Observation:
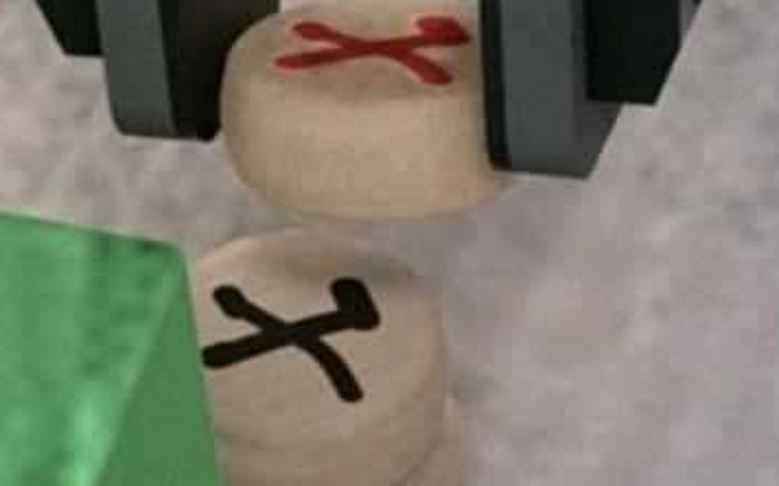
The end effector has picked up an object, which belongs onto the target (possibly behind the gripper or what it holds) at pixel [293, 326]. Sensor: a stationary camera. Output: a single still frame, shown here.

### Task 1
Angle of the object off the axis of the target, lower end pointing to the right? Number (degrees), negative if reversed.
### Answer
-1
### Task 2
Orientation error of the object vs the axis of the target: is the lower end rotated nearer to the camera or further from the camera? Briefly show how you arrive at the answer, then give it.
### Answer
If it were straight, the object would be seen about 45° from end-on
It's seen about 65° from end-on
Its rear end leans 65 - 45 = 20° further from the camera, so its lower end points nearer to the camera
Answer: nearer
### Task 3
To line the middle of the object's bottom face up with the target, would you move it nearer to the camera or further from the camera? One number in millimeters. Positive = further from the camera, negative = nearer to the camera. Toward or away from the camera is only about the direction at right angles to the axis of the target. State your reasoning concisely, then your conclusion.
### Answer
Lower end at (383, 164), target at (293, 326)
Gap along the axis ≈ 16.1 mm
Pushed straight on, it lands at (392, 304)
Its miss has a component of 14.9 px further from the camera
Scale that way ≈ 9.18 px/mm
Offset = 14.9 / 9.18 = 1.6 mm
Answer: -1.6
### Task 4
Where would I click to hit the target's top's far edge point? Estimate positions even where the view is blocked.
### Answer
(287, 221)
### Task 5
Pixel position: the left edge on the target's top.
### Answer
(148, 336)
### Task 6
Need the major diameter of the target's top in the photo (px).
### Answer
290 px
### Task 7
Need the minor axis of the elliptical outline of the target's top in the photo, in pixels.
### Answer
212 px
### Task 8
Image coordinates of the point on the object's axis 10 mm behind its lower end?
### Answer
(378, 45)
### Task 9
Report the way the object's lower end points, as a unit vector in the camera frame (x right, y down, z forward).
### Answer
[0.08, 0.93, 0.36]
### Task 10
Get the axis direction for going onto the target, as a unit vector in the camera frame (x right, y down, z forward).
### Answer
[0.11, 0.74, 0.66]
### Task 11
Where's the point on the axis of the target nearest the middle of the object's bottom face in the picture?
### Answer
(280, 186)
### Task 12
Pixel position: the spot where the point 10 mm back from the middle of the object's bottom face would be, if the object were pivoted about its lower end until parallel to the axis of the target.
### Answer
(377, 70)
